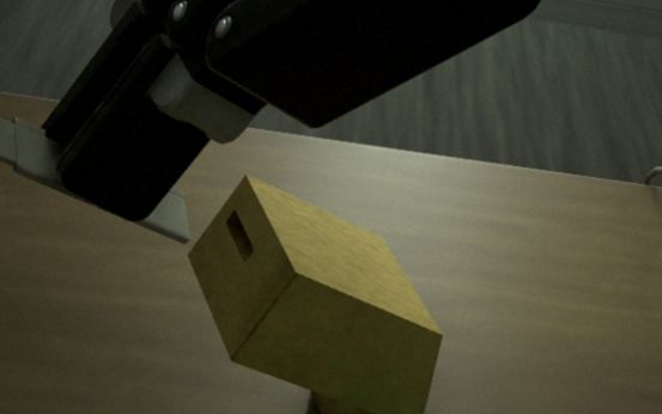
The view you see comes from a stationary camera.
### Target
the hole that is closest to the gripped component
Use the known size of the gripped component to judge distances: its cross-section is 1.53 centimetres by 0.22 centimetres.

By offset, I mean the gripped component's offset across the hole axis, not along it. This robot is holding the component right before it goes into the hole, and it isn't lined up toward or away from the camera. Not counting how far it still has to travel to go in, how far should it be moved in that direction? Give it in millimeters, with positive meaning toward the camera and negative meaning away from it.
-4 mm

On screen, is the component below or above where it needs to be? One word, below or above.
below

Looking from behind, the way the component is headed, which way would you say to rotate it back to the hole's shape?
Counterclockwise.

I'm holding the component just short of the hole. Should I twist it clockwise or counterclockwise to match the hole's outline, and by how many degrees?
Counterclockwise, 13.3 degrees.

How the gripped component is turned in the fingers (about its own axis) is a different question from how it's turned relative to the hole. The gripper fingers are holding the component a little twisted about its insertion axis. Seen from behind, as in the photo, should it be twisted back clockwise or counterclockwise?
Counterclockwise

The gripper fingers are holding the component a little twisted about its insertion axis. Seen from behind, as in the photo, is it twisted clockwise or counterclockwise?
Clockwise

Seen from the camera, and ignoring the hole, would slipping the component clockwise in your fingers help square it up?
No
